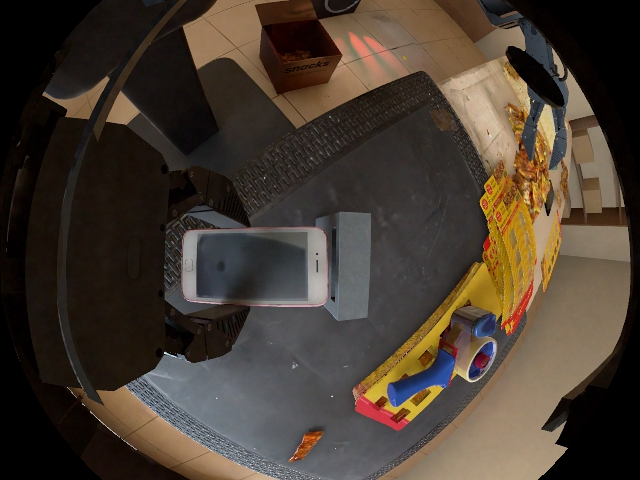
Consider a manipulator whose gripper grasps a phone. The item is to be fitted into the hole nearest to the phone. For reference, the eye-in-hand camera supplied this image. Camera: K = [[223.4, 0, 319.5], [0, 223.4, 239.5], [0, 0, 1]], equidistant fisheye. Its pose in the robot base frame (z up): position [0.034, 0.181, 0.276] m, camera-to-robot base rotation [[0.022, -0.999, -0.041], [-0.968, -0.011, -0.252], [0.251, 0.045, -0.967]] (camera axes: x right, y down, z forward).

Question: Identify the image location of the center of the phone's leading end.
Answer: [328, 266]

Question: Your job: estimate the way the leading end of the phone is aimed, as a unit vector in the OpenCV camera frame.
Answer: [1.00, -0.01, 0.05]

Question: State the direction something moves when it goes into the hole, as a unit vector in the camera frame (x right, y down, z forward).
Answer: [0.97, 0.01, 0.25]

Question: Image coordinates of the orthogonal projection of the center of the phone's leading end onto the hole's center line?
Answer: [323, 265]

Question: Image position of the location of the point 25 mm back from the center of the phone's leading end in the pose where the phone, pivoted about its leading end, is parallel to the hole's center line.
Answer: [300, 266]

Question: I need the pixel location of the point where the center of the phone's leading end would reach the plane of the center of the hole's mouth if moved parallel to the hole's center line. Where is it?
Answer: [338, 265]

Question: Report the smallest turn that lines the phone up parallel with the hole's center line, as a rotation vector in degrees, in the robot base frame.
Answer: [12, 0, -1]

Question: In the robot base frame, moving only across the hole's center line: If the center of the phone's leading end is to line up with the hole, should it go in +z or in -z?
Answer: -z

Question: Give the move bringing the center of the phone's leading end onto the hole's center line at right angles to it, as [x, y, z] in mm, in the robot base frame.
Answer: [-1.6, 0.0, -14.7]

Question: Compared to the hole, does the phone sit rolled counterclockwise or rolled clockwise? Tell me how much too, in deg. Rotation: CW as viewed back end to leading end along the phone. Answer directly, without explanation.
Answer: 10° counterclockwise

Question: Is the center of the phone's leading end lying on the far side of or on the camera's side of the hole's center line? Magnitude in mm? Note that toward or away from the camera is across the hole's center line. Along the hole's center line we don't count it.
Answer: Unclear from this view: probably between 25 mm to the camera's side and 12 mm to the camera's side. I'd look again from closer, or from another side.

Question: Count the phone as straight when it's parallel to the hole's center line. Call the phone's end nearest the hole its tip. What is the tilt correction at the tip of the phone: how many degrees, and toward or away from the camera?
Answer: 12° away from the camera

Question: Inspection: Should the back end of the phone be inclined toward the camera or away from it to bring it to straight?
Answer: The back end should be inclined 12° toward the camera.

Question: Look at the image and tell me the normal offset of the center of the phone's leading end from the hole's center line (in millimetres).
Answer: 15
